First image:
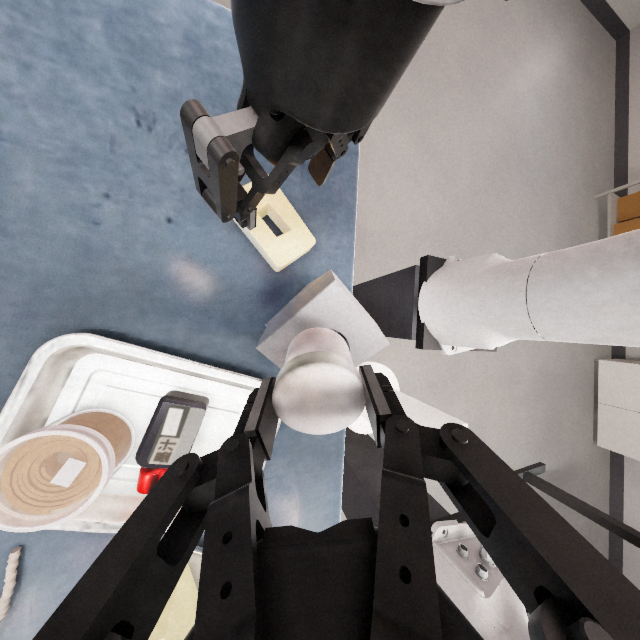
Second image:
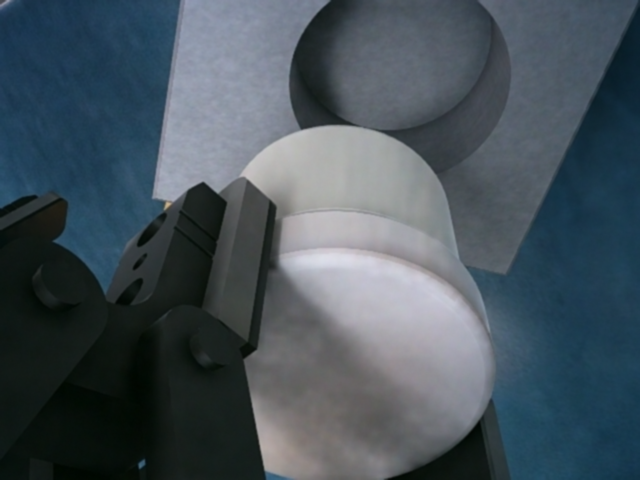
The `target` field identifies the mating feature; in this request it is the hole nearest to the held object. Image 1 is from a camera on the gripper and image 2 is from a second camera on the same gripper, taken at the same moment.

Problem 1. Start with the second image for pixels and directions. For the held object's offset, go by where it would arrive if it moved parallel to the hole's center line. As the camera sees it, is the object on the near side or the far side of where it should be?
the far side

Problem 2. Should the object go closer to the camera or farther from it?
Closer

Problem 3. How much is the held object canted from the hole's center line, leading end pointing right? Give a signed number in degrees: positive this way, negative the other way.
+0.3
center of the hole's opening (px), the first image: x=323, y=352
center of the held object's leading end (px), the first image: x=318, y=353
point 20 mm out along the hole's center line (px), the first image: x=323, y=364
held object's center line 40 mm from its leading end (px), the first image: x=319, y=391
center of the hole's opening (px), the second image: x=399, y=86
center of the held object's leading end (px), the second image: x=337, y=219
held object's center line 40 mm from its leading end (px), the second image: x=335, y=345
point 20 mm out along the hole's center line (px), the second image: x=404, y=124
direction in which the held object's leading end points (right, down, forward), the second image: [0.03, -0.57, 0.82]
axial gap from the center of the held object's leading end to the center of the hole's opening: 34.0 mm
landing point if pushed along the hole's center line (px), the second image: x=338, y=145
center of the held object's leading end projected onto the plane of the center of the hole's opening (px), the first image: x=318, y=333
